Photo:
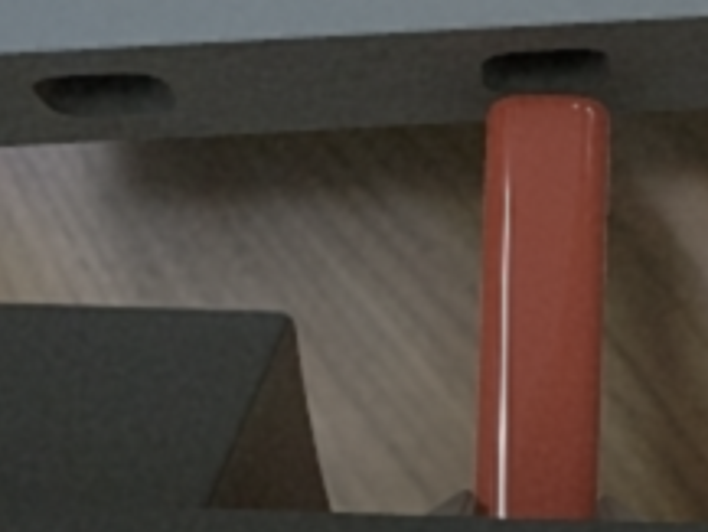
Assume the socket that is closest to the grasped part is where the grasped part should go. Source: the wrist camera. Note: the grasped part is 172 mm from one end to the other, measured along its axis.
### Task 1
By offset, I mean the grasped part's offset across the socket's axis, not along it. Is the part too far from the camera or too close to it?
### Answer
Too far from the camera, by 4.1 mm.
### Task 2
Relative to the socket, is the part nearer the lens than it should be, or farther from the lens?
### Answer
Farther
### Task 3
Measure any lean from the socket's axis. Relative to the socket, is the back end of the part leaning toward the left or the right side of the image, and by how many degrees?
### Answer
Toward the left side, 4.8 degrees
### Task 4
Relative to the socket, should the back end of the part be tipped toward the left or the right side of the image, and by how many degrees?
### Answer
Toward the right side, 4.8 degrees
